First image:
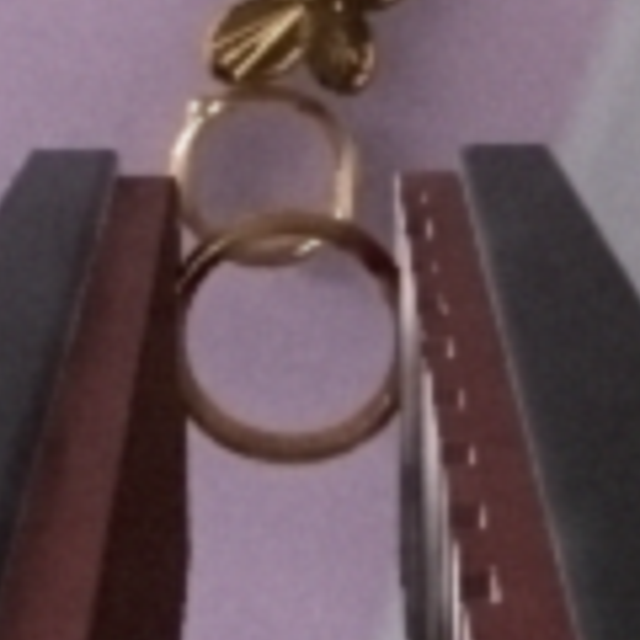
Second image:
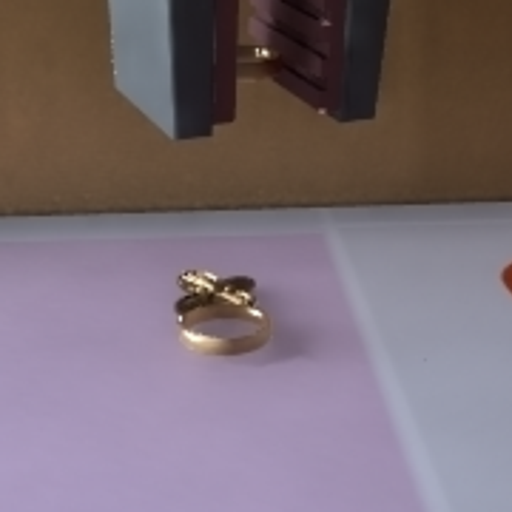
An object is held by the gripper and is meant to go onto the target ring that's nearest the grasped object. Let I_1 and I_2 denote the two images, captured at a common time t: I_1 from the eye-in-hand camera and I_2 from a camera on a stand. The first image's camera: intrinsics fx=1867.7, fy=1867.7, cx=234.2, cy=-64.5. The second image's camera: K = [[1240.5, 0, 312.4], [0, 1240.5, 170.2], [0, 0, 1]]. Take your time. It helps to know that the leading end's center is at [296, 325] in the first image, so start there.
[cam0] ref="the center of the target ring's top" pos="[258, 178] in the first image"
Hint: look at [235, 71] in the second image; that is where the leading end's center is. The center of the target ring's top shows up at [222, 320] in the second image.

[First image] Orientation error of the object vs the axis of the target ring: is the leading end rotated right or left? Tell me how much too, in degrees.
0°

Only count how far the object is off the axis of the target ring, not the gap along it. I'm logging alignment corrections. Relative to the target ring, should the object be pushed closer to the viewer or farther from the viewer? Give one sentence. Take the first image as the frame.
It should be pushed farther from the viewer.

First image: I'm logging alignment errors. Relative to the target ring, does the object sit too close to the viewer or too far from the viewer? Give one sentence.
It sits too close to the viewer.
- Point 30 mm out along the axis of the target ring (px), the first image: [244, 341]
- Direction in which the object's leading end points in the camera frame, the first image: [0.03, -0.15, 0.99]
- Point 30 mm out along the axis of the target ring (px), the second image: [221, 100]
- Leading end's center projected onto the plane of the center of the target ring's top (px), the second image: [235, 311]
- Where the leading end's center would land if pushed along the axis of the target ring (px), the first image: [298, 148]

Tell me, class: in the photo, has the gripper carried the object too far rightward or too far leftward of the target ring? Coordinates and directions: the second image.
It has carried it too far rightward.

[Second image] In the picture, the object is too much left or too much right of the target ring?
Too much right
